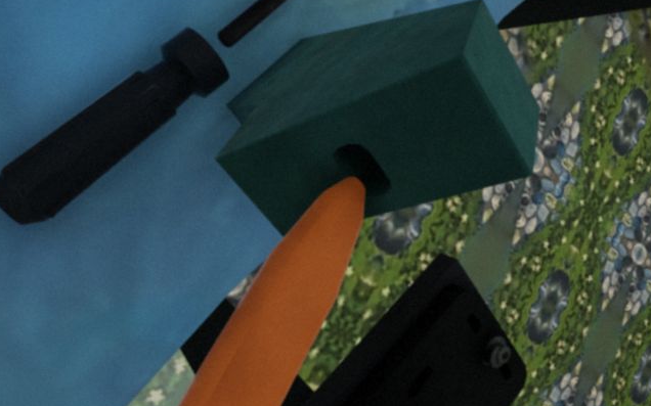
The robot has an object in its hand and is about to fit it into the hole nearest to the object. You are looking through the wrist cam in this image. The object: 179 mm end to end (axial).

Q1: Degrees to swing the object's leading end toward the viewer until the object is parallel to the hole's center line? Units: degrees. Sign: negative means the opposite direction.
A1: -5
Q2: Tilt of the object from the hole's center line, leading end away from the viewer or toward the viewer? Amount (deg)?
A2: toward, 5°
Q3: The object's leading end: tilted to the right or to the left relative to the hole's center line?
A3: right
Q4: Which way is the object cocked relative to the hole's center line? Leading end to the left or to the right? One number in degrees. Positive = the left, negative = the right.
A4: -3
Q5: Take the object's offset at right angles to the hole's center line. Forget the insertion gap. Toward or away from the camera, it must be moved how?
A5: Toward the camera
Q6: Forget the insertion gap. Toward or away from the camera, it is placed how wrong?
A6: Too far away from the camera
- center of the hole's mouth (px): [362, 171]
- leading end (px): [354, 185]
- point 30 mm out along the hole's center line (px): [316, 266]
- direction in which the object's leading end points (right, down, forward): [0.39, -0.64, 0.66]
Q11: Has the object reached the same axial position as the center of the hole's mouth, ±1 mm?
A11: yes
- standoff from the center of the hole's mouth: 0.6 mm
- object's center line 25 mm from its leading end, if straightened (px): [317, 262]
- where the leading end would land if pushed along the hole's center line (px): [355, 183]
